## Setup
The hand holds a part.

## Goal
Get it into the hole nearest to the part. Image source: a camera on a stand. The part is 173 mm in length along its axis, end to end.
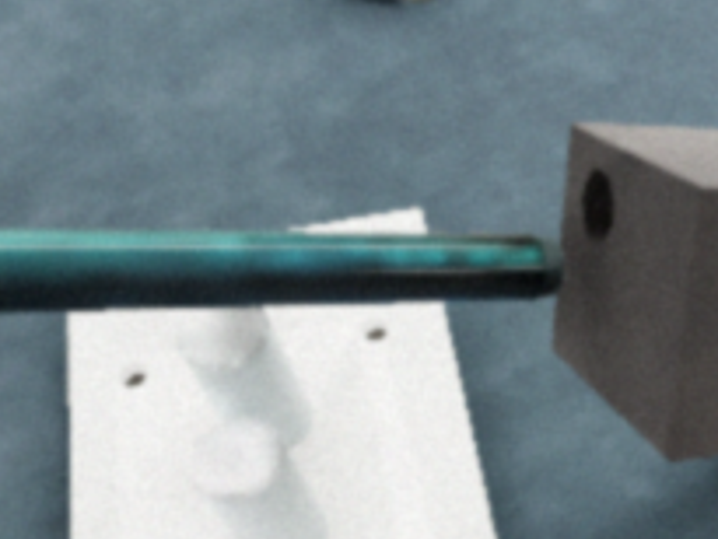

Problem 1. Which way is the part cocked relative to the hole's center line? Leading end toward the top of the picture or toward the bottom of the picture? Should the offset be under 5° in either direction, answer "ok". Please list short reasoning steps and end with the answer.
Leading end at x=557, y=267
50 mm back along its center line: x=30, y=271
If it were straight, that would be at x=31, y=278
The difference has a component of 8.0 px toward the top of the picture
At about 11.55 px/mm, that's 8.0 / 11.55 = 0.7 mm
Its rear end leans asin(0.7 / 50) = 1° that way, so its leading end points toward the bottom of the picture
Final answer: ok

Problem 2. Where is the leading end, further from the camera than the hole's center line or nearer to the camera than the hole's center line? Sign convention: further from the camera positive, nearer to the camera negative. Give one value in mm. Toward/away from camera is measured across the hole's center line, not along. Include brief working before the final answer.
Leading end at x=557, y=267, hole at x=597, y=207
Gap along the axis ≈ 3.1 mm
Pushed straight in, it lands at x=582, y=266
Its miss has a component of 16.0 px further from the camera
Scale that way ≈ 3.78 px/mm
Offset = 16.0 / 3.78 = 4.2 mm
Final answer: 4.2
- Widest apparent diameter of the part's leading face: 60 px
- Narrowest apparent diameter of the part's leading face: 24 px
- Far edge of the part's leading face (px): x=545, y=266
